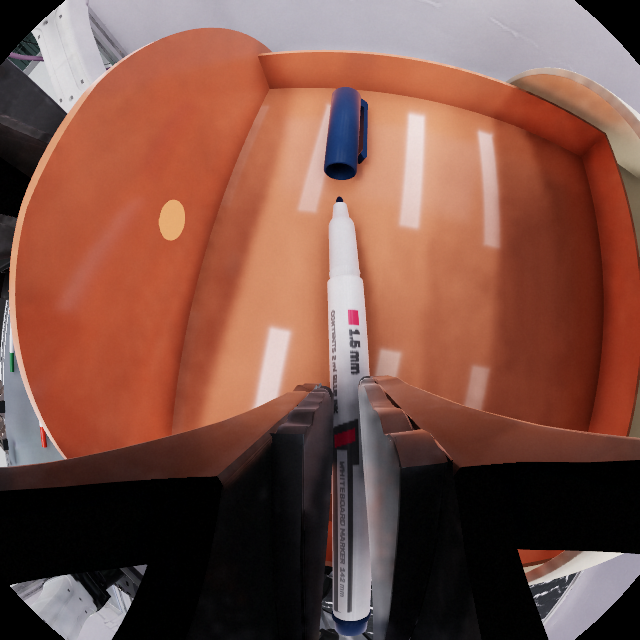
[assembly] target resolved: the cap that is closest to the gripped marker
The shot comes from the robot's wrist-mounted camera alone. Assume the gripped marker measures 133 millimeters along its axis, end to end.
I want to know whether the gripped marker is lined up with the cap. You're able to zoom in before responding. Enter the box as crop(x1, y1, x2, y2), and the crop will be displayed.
crop(270, 140, 440, 310)
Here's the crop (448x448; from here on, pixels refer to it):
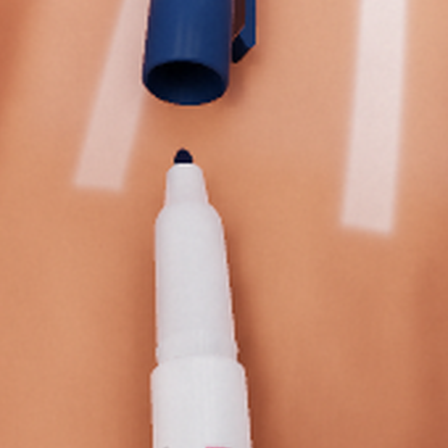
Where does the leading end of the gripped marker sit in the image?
(182, 150)
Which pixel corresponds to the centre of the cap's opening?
(184, 83)
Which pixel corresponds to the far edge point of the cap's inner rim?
(183, 104)
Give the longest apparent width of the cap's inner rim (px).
78 px
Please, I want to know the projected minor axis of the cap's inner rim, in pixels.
44 px
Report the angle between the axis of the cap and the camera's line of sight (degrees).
54 degrees
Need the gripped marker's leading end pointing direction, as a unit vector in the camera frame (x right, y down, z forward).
[-0.01, -0.94, 0.34]
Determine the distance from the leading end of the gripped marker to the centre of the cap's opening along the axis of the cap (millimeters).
7 mm
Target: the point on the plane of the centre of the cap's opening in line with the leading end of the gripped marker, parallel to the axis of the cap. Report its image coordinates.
(186, 104)
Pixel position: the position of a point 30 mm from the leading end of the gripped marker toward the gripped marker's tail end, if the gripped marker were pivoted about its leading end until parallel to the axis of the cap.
(161, 376)
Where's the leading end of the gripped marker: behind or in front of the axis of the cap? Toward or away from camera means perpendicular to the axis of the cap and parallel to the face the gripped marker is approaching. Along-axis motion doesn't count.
Behind
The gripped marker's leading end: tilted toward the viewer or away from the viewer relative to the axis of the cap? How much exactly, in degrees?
Away, 14 degrees
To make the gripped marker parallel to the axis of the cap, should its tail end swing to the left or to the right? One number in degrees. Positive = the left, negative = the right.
7
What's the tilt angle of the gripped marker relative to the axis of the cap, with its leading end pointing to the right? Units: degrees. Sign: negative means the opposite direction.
-7
